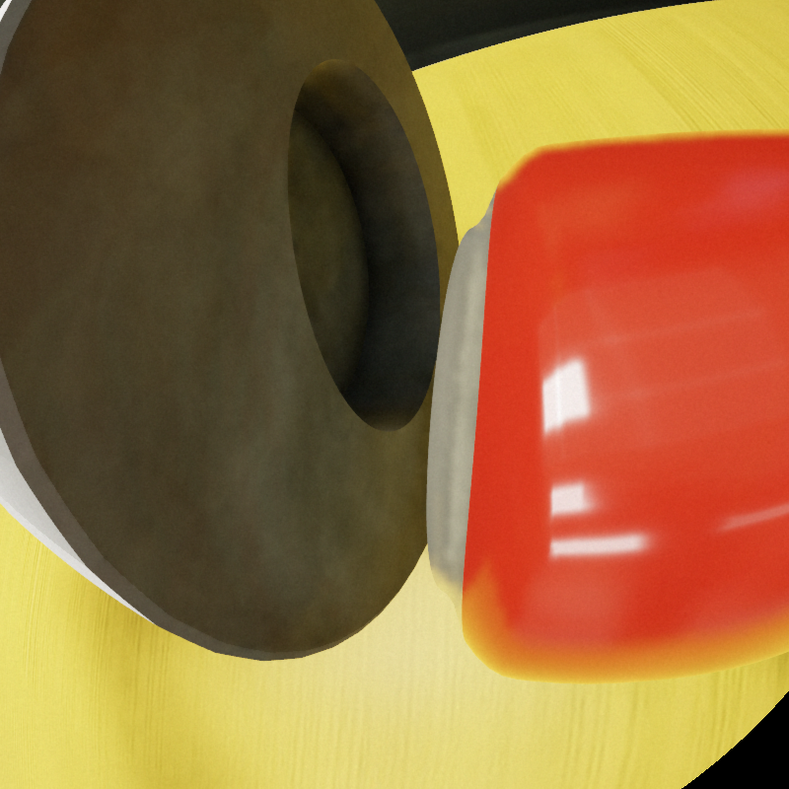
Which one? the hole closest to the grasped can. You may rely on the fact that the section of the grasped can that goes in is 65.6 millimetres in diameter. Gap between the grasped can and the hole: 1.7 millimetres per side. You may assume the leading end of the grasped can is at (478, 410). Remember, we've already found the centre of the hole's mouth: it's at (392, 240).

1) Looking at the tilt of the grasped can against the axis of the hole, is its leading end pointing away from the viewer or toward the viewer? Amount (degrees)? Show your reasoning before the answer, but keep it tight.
Leading end at (478, 410)
30 mm back along its center line: (695, 408)
If it were straight, that would be at (694, 392)
The difference has a component of 2.9 px toward the viewer
At about 2.86 px/mm, that's 2.9 / 2.86 = 1.0 mm
Its tail end leans asin(1.0 / 30) = 2° that way, so its leading end points away from the viewer
Answer: away, 2°
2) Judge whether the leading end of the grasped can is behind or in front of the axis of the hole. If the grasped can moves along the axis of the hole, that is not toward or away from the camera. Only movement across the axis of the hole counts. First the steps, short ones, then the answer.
Leading end at (478, 410), hole at (392, 240)
Gap along the axis ≈ 16.7 mm
Pushed straight in, it lands at (366, 410)
Its miss has a component of 39.5 px toward the viewer
Scale that way ≈ 2.24 px/mm
Offset = 39.5 / 2.24 = 17.6 mm
Answer: in front
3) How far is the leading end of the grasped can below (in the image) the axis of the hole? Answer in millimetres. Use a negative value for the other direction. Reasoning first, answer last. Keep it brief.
Leading end at (478, 410), hole at (392, 240)
Gap along the axis ≈ 16.7 mm
Pushed straight in, it lands at (366, 410)
Its miss has a component of 167.5 px toward the bottom of the picture
Scale that way ≈ 6.07 px/mm
Offset = 167.5 / 6.07 = 27.6 mm
Answer: 27.6
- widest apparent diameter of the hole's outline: 376 px
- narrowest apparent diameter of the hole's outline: 141 px
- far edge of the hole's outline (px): (437, 257)
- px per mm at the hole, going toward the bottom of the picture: 5.3
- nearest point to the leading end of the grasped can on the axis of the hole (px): (480, 227)
